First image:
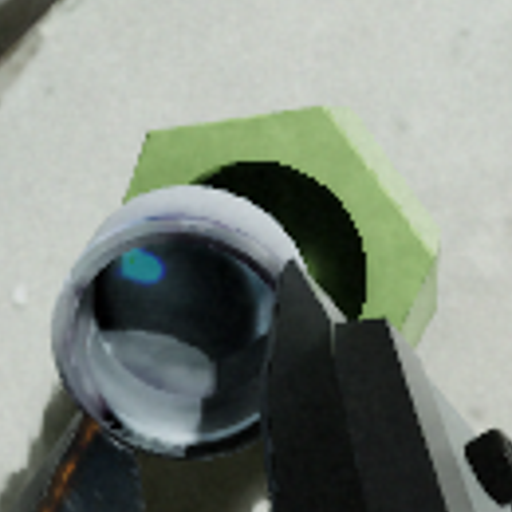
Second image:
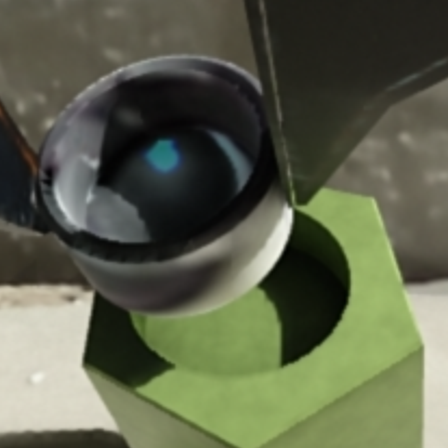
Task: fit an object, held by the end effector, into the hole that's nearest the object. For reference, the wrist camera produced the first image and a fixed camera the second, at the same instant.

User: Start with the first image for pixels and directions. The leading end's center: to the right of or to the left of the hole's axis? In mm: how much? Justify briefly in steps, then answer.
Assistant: Leading end at [193, 298], hole at [254, 275]
Gap along the axis ≈ 10.8 mm
Pushed straight in, it lands at [214, 283]
Its miss has a component of 39.9 px left
Scale that way ≈ 7.13 px/mm
Offset = 39.9 / 7.13 = 5.6 mm
Answer: 5.6 mm left
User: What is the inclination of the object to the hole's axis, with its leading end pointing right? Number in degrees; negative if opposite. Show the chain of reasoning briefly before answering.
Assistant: Leading end at [193, 298]
10 mm back along its center line: [184, 330]
If it were straight, that would be at [170, 315]
The difference has a component of 12.4 px right
At about 8.22 px/mm, that's 12.4 / 8.22 = 1.5 mm
Its rear end leans asin(1.5 / 10) = 9° that way, so its leading end points left
Answer: -9
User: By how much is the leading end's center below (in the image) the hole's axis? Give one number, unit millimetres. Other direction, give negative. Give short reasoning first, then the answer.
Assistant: Leading end at [193, 298], hole at [254, 275]
Gap along the axis ≈ 10.8 mm
Pushed straight in, it lands at [214, 283]
Its miss has a component of 9.6 px toward the bottom of the picture
Scale that way ≈ 7.22 px/mm
Offset = 9.6 / 7.22 = 1.3 mm
Answer: 1.3
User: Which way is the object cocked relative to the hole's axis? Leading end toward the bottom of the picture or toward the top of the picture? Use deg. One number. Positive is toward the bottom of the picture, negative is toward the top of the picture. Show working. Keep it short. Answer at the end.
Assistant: Leading end at [193, 298]
10 mm back along its center line: [184, 330]
If it were straight, that would be at [170, 315]
The difference has a component of 15.3 px toward the bottom of the picture
At about 8.33 px/mm, that's 15.3 / 8.33 = 1.8 mm
Its rear end leans asin(1.8 / 10) = 10° that way, so its leading end points toward the top of the picture
Answer: -10
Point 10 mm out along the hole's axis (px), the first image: [238, 289]
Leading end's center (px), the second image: [178, 215]
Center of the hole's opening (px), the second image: [232, 276]
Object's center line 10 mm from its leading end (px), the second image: [159, 172]
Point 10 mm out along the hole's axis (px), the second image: [218, 227]
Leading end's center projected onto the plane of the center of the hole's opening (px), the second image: [195, 267]
